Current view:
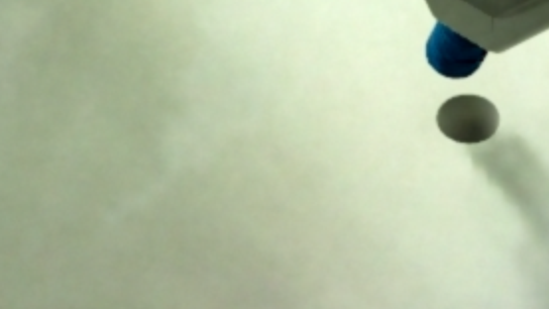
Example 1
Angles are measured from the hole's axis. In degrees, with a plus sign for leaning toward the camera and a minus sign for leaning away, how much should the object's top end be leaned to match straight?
-16.1°
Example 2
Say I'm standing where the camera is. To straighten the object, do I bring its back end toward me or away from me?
Away
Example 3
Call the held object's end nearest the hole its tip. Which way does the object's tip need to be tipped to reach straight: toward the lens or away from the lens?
Toward the lens, by 16.1°.
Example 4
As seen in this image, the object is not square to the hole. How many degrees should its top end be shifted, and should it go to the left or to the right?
12.9 degrees, to the left
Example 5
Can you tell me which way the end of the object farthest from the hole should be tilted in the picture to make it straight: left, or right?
Left
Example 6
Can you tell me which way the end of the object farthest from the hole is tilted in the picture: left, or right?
Right
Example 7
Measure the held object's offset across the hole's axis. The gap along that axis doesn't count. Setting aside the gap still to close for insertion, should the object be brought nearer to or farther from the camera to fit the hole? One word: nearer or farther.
nearer
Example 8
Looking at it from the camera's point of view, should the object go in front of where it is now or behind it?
front
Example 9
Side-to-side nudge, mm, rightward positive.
2 mm
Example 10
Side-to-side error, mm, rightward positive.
-2 mm
